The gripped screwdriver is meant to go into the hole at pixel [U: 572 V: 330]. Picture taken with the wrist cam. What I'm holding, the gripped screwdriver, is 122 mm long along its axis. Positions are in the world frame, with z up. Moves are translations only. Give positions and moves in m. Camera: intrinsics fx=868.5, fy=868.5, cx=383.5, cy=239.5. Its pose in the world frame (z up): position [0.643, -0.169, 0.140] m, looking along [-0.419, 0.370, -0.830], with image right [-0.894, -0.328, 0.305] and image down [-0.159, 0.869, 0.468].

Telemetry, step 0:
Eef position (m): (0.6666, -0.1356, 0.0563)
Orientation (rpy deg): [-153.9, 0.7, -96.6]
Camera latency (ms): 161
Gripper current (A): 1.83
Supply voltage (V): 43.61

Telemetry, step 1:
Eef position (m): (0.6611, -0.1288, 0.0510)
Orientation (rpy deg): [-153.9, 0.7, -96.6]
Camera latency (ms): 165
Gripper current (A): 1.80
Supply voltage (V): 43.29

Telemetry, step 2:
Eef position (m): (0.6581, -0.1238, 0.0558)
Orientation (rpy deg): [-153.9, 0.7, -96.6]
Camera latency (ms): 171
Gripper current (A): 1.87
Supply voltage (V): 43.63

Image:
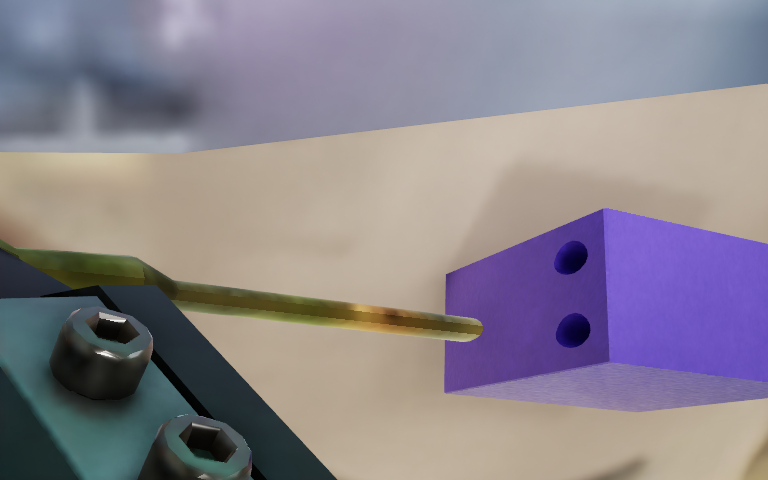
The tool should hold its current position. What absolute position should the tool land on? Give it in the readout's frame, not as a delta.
(0.6581, -0.1238, 0.0558)
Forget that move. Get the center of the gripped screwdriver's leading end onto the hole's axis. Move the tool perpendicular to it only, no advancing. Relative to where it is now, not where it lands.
(0.0000, 0.0001, -0.0044)
